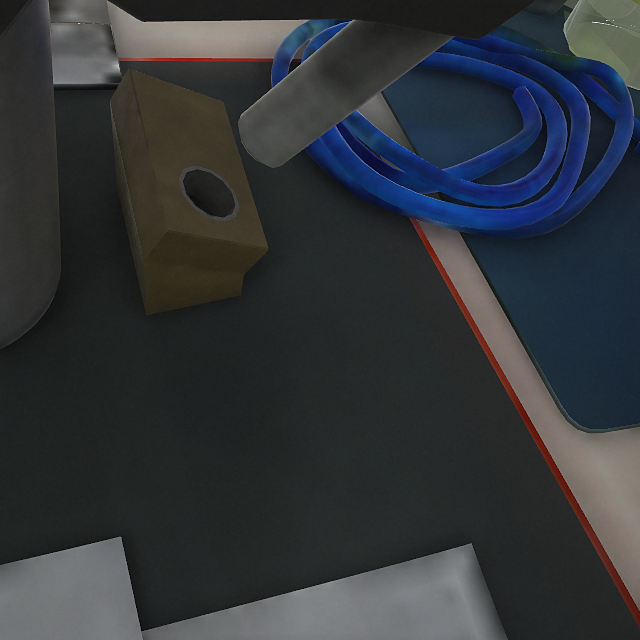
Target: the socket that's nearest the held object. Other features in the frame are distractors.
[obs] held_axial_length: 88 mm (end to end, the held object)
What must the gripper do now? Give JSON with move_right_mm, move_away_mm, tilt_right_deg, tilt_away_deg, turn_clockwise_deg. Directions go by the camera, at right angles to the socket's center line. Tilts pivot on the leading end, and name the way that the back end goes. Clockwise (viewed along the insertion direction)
{"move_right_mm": -1.3, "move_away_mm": 2.2, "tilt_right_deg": -10, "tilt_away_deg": -2, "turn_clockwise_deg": 0}

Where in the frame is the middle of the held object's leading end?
x=255, y=144

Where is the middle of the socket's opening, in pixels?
x=209, y=193

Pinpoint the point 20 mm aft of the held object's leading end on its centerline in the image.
x=314, y=98

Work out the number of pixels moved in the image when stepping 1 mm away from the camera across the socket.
2.2

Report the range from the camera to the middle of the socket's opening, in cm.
18.1 cm

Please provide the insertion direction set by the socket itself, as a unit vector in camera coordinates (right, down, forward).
[-0.61, 0.49, 0.62]

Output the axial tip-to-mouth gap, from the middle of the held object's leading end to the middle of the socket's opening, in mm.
22.8

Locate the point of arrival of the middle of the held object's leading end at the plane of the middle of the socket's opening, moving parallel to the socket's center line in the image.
x=210, y=200

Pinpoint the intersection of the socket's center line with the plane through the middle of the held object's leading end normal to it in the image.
x=254, y=137
